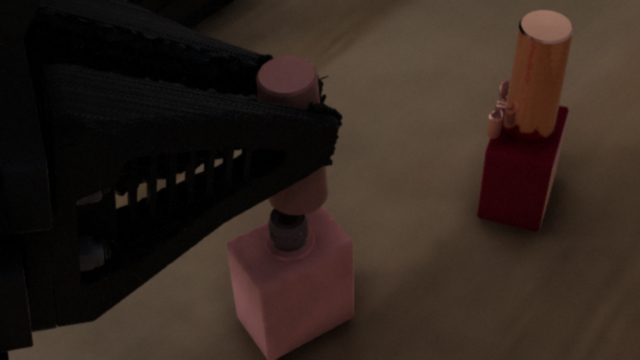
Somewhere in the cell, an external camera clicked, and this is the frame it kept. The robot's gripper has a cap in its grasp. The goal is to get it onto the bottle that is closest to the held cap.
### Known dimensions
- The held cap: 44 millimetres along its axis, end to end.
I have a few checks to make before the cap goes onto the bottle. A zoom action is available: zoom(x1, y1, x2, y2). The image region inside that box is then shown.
zoom(250, 130, 350, 230)
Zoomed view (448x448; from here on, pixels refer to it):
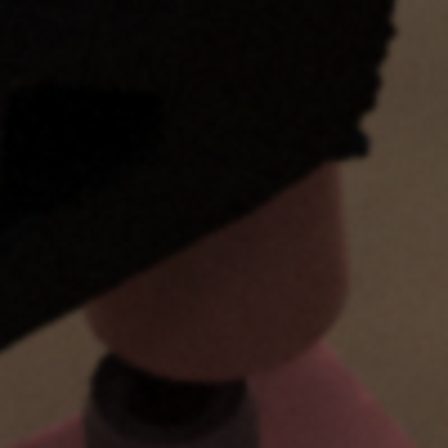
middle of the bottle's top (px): (168, 385)
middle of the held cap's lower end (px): (214, 278)
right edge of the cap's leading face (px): (350, 267)
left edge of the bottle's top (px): (87, 391)
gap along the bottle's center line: 0.60 cm
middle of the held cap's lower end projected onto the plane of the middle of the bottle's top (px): (218, 342)
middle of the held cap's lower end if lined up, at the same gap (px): (163, 322)
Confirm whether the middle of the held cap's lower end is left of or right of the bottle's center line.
right
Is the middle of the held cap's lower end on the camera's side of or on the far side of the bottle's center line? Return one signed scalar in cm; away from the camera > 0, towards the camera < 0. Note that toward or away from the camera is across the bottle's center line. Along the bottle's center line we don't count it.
+0.34
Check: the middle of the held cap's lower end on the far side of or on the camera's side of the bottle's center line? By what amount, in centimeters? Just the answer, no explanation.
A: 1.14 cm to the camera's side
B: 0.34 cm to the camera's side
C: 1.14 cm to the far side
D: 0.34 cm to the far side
D
